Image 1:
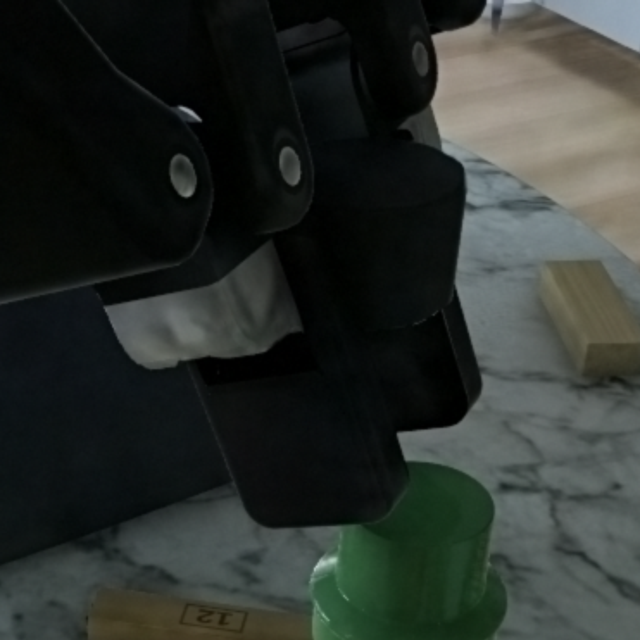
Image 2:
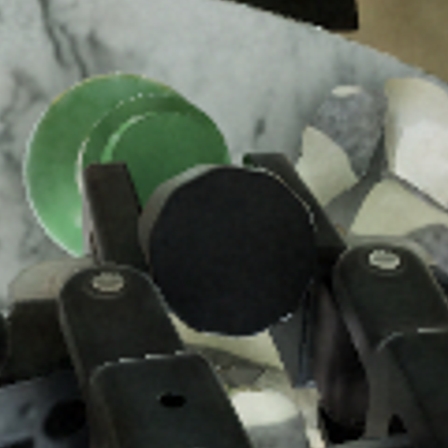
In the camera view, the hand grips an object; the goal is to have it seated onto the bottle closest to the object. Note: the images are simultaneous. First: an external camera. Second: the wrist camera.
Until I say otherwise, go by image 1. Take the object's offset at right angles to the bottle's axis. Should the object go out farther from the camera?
No
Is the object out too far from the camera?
Yes
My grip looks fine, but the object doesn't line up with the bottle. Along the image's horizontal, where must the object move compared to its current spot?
To the right of it.
